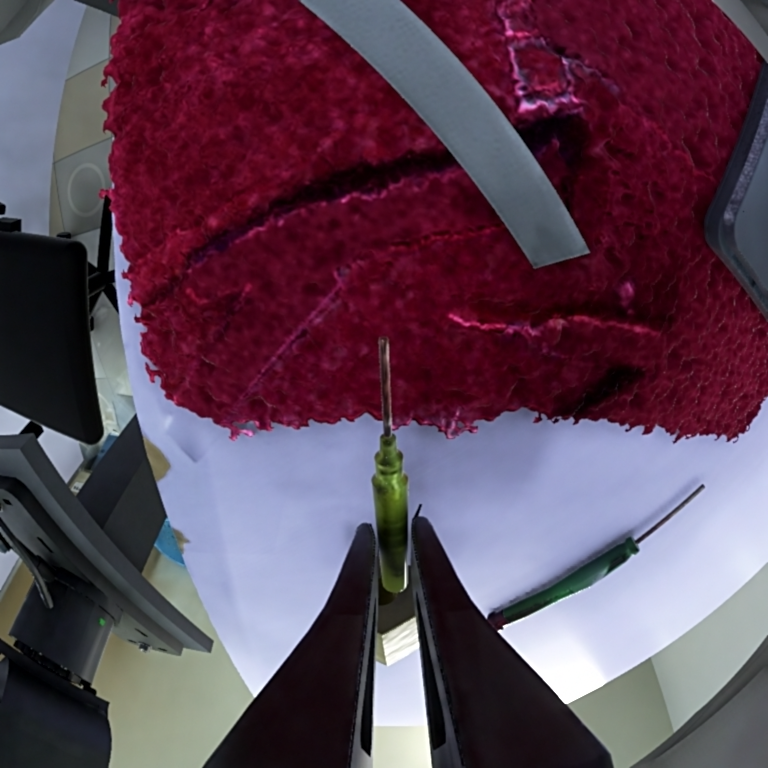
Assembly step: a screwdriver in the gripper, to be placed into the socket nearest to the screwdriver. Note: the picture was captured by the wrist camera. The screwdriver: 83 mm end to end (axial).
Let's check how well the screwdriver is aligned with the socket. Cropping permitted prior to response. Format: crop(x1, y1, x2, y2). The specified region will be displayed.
crop(300, 510, 440, 650)
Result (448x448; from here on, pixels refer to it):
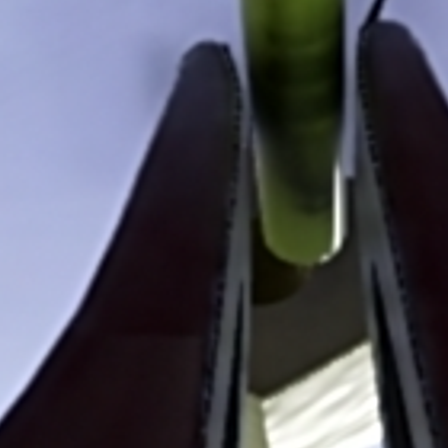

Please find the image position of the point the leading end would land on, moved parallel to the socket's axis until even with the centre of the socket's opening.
(308, 288)

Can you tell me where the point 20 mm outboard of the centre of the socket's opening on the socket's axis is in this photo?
(247, 172)

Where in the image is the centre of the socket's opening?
(258, 261)

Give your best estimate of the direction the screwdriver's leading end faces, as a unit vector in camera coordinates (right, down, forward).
[0.05, 0.88, 0.48]

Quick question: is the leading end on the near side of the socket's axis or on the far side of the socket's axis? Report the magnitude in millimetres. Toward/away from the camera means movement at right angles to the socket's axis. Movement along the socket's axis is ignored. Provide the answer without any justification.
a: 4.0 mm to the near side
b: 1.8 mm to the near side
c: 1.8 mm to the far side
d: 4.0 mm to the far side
a

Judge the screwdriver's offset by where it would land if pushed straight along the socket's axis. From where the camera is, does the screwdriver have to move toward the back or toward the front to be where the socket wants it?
back

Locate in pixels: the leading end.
(304, 233)

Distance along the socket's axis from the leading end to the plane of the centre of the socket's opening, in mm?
13.3 mm

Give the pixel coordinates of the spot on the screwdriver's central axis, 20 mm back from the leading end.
(298, 119)

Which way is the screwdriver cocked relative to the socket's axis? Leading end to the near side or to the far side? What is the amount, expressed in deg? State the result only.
3.1 degrees to the near side

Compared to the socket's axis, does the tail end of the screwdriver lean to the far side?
Yes

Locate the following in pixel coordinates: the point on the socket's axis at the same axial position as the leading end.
(251, 205)
